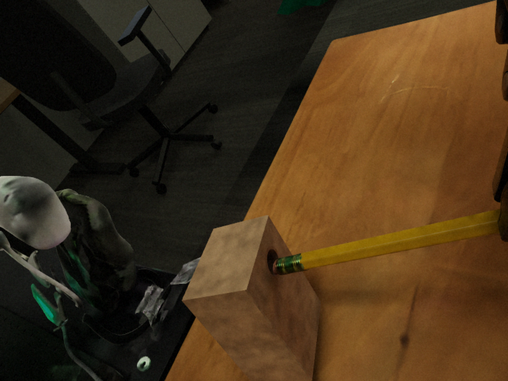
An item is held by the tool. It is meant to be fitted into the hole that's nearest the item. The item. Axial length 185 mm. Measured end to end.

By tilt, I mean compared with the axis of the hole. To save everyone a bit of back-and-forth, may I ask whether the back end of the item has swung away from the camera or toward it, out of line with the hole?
Toward

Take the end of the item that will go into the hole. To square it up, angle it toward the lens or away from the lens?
Toward the lens

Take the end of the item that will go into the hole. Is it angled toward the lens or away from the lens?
Away from the lens

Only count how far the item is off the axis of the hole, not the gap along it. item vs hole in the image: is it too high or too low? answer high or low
low

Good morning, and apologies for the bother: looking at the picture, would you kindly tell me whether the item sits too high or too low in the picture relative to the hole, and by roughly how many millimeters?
Too low, by 2.7 mm

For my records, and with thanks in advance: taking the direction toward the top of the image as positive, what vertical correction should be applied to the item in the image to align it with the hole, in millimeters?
+2.7 mm
